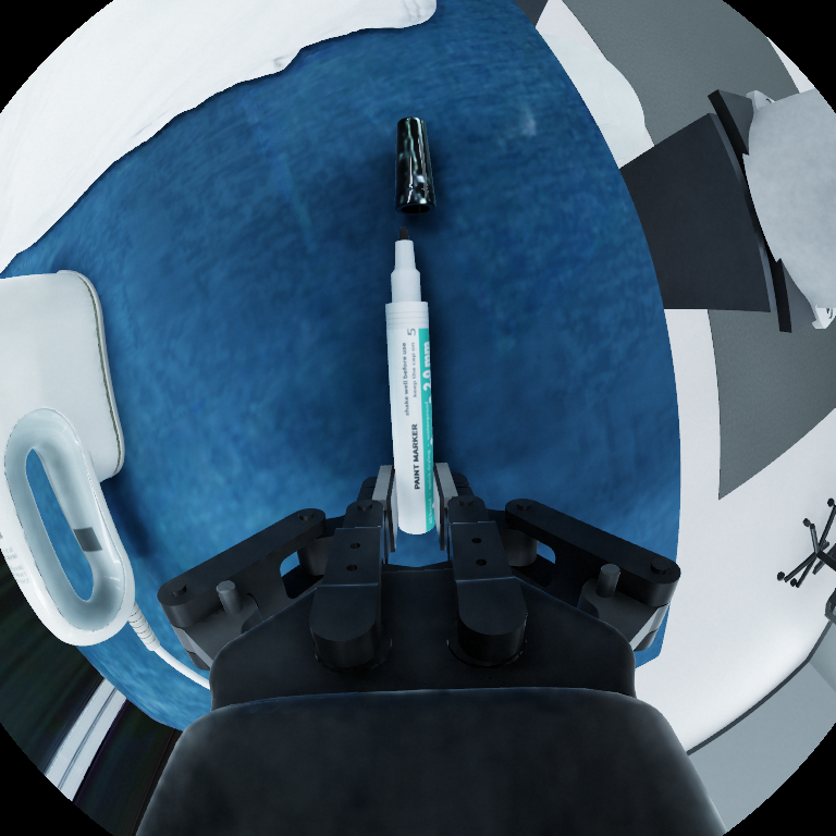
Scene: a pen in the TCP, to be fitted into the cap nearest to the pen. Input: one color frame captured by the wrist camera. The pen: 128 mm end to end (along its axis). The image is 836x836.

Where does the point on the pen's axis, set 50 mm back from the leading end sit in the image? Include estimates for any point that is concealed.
(408, 350)
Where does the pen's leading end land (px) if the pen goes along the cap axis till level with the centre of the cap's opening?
(402, 208)
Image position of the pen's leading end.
(403, 226)
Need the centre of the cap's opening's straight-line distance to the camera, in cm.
15.1 cm
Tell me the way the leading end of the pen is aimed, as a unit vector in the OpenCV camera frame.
[-0.04, -0.97, -0.23]
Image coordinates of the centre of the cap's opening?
(415, 209)
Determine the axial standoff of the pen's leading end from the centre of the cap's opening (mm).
8.0 mm
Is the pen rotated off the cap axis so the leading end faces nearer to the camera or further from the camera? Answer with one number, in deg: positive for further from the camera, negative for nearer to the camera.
1
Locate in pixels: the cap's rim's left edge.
(400, 210)
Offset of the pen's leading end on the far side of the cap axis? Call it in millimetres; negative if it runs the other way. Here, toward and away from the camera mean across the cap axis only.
-1.9
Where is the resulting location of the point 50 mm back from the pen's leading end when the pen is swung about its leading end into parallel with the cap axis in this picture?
(409, 350)
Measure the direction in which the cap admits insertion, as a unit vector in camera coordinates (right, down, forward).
[-0.05, -0.97, -0.25]
